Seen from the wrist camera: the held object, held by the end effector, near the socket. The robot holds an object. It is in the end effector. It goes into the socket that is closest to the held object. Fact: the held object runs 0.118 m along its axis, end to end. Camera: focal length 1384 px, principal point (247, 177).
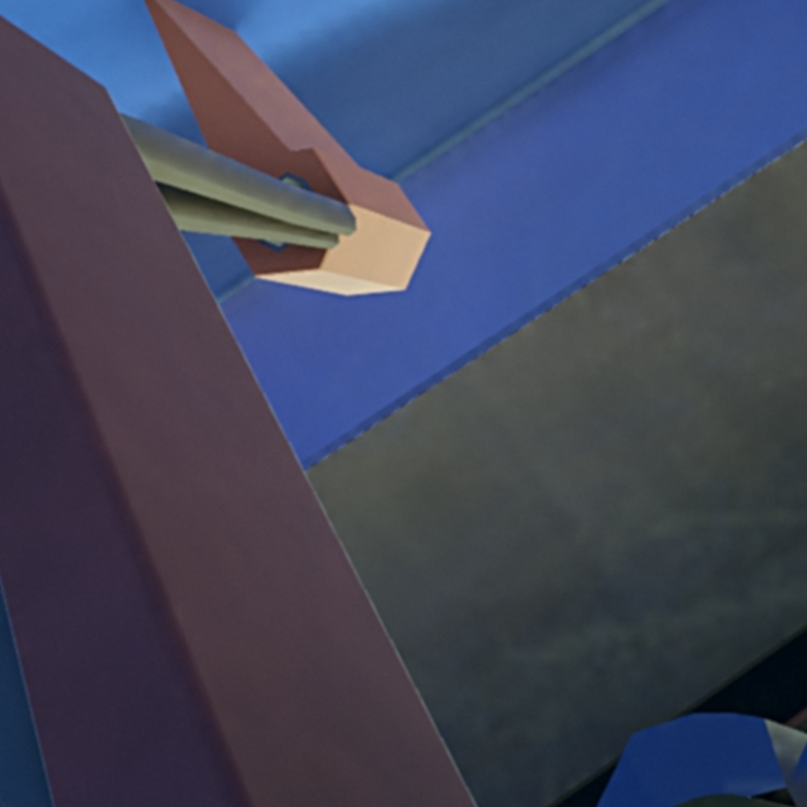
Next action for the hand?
Move the object 8.2 mm away from the viewer. Then guide it straight in.
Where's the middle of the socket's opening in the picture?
(283, 211)
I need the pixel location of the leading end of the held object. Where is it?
(334, 225)
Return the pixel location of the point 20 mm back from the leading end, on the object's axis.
(271, 209)
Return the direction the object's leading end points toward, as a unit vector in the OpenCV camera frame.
[0.42, 0.12, 0.90]
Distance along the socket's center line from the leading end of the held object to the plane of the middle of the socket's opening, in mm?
1.6 mm
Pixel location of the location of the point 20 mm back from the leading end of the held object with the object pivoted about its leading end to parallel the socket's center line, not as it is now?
(271, 205)
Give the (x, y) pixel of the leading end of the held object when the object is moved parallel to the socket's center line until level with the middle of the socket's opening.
(338, 226)
